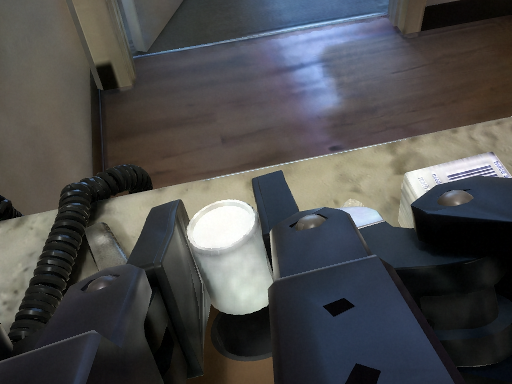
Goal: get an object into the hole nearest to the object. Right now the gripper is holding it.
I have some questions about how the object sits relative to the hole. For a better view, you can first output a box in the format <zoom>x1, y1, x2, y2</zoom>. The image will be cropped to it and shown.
<zoom>110, 114, 380, 384</zoom>
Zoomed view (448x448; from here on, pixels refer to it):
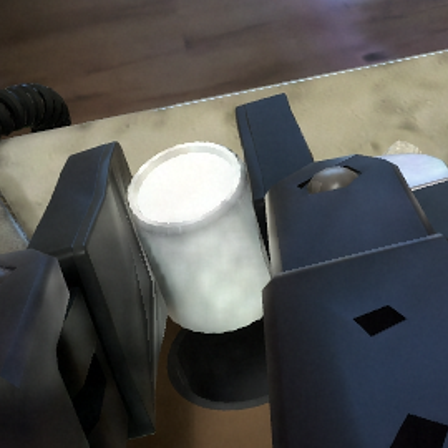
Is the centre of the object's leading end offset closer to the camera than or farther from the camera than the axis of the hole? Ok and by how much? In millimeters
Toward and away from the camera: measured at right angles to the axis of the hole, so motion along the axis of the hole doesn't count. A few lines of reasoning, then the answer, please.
Leading end at (224, 280), hole at (247, 344)
Gap along the axis ≈ 7.9 mm
Pushed straight in, it lands at (240, 322)
Its miss has a component of 23.2 px farther from the camera
Scale that way ≈ 4.91 px/mm
Offset = 23.2 / 4.91 = 4.7 mm
Final answer: Farther, 4.7 mm
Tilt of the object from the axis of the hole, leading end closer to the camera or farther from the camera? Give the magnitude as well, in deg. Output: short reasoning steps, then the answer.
If it were straight, the object would be seen about 52° from end-on
It's seen about 41° from end-on
Its tail end leans 52 - 41 = 11° closer to the camera, so its leading end points farther from the camera
Final answer: Farther, 11°
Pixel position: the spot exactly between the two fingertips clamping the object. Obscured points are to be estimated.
(200, 192)
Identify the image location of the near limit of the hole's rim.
(266, 397)
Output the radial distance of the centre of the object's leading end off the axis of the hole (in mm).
4.7 mm
